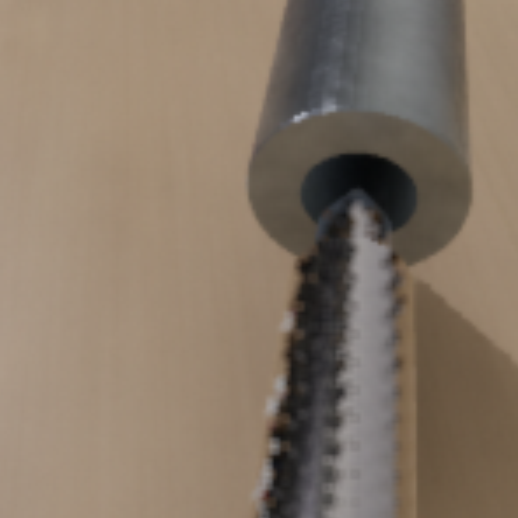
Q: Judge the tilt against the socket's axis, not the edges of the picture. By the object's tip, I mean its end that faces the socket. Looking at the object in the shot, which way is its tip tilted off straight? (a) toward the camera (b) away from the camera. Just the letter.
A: b

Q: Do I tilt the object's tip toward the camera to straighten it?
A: Yes.

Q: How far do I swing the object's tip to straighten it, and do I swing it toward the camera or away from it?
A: 9°, toward the camera

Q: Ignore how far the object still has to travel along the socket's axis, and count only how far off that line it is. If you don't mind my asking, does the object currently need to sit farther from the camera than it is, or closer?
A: farther

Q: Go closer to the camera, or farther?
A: Farther.
